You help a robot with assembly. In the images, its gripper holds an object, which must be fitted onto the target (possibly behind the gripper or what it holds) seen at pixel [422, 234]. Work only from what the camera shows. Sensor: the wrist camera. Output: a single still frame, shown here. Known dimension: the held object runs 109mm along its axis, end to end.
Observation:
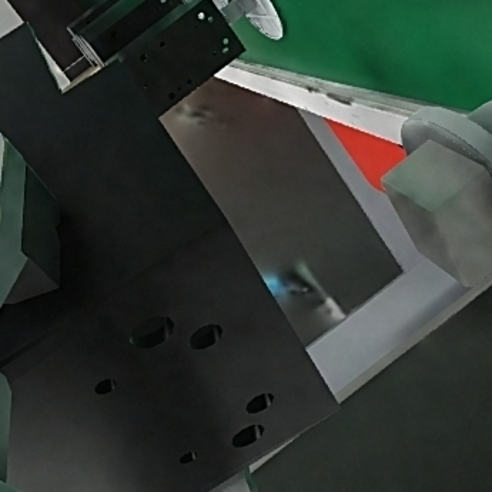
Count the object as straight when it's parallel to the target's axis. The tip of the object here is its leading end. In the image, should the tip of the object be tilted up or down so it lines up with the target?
up
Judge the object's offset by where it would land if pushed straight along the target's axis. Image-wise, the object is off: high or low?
High
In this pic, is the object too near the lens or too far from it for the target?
Too far
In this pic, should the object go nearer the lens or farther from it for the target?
Nearer
